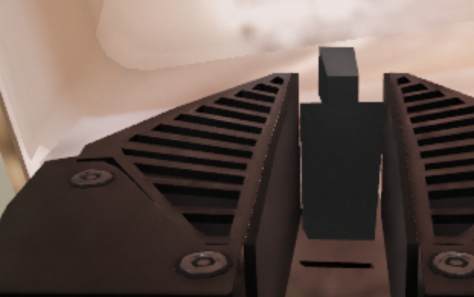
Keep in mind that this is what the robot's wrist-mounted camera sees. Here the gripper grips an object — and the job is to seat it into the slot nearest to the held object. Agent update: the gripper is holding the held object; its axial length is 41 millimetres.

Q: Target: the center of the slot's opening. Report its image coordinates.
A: (336, 265)
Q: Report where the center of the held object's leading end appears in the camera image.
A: (339, 241)
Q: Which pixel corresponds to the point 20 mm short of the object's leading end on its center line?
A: (340, 157)
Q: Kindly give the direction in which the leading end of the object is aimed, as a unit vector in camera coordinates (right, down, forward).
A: [-0.01, 0.80, 0.60]
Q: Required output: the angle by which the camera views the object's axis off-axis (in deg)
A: 47.3 degrees
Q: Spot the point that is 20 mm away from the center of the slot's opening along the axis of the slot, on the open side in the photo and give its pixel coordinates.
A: (336, 172)
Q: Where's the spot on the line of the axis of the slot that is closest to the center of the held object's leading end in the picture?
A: (336, 237)
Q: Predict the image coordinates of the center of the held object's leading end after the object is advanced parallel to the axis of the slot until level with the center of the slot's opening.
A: (339, 269)
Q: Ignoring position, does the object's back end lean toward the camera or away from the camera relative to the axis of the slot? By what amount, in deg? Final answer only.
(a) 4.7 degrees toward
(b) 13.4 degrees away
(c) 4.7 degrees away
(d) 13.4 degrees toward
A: d
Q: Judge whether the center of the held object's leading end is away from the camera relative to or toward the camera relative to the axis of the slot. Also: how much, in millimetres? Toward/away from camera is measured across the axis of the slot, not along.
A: toward, 2 mm
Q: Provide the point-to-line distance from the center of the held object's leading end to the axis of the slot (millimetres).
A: 2 mm
